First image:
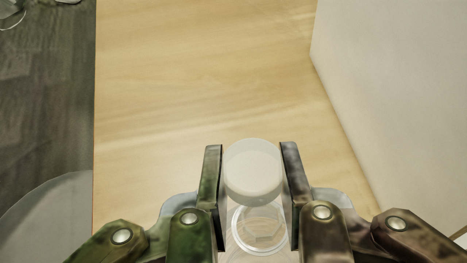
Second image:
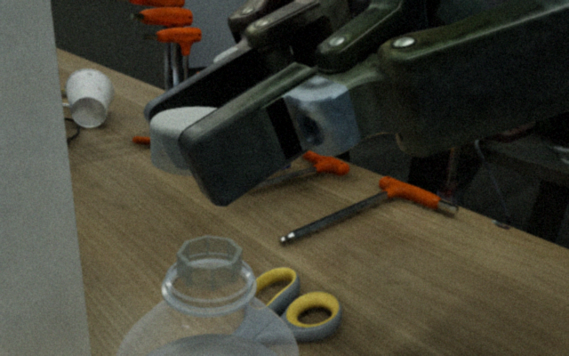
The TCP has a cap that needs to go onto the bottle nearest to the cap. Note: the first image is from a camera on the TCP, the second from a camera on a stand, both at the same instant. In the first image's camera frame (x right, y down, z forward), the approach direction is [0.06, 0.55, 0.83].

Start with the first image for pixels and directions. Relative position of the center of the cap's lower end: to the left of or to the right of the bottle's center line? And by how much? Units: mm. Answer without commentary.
3.5 mm left

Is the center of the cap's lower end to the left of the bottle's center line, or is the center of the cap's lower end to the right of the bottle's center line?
Left

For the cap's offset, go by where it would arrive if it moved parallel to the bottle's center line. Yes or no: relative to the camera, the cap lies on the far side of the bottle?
Yes

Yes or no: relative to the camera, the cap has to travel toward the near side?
Yes
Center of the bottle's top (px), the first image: (261, 217)
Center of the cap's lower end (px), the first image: (253, 177)
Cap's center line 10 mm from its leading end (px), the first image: (252, 165)
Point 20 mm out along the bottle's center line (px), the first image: (261, 200)
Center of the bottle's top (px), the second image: (209, 251)
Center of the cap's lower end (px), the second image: (198, 158)
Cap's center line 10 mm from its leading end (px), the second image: (198, 122)
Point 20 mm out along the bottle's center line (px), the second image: (210, 192)
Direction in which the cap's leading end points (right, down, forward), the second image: [-0.06, 0.92, 0.40]
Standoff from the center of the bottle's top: 32.6 mm
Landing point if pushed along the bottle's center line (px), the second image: (199, 260)
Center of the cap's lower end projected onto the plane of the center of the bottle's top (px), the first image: (254, 207)

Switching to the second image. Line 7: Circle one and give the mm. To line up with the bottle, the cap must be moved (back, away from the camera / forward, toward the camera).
Back, away from the camera, 4.9 mm

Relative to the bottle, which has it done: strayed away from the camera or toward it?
toward
